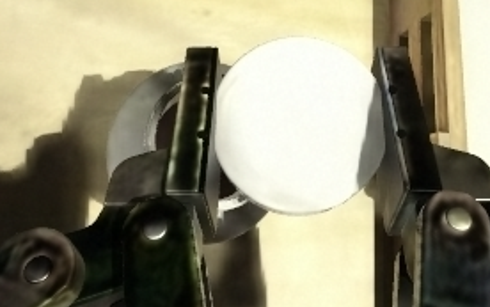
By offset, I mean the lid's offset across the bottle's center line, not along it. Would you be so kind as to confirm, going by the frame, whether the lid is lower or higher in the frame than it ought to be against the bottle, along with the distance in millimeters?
Higher, 1 mm
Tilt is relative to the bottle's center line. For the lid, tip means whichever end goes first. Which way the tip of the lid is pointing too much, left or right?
It points too much to the right.
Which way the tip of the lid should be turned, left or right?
It should be turned to the left.
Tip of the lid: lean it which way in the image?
Left
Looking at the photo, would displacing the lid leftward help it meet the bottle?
Yes
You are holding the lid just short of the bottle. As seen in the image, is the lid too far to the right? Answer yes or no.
Yes
